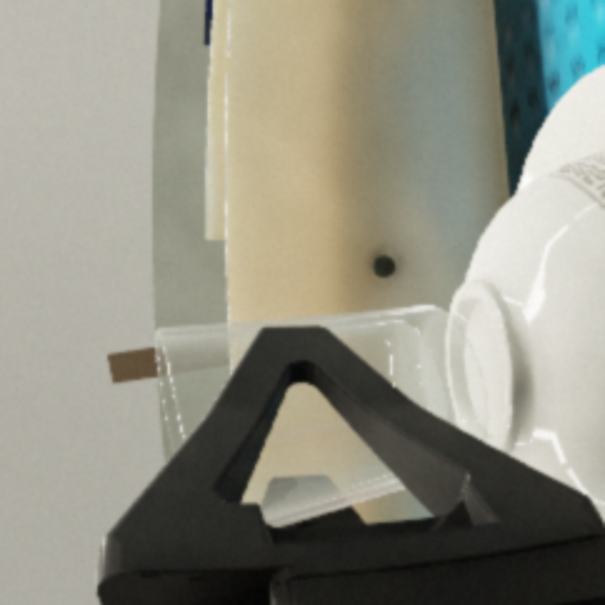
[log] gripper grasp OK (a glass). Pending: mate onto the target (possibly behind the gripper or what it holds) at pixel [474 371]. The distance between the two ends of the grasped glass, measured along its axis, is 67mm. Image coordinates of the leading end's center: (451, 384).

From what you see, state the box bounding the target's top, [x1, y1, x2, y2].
[444, 281, 510, 461]
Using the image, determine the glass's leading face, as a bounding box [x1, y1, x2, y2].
[416, 305, 492, 462]
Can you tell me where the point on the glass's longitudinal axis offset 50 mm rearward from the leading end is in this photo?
(248, 426)
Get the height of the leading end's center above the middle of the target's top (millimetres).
6.9 mm
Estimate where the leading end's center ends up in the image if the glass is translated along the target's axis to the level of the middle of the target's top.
(478, 382)
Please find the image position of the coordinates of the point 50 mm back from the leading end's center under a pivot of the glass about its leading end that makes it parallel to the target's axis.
(242, 399)
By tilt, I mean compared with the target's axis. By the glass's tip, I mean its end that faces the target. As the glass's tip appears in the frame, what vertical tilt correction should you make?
Tip tilted down
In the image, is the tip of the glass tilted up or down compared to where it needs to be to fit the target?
up
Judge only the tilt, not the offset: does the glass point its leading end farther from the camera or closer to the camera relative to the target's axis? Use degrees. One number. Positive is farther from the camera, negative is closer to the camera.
7
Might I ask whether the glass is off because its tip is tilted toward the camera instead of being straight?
No
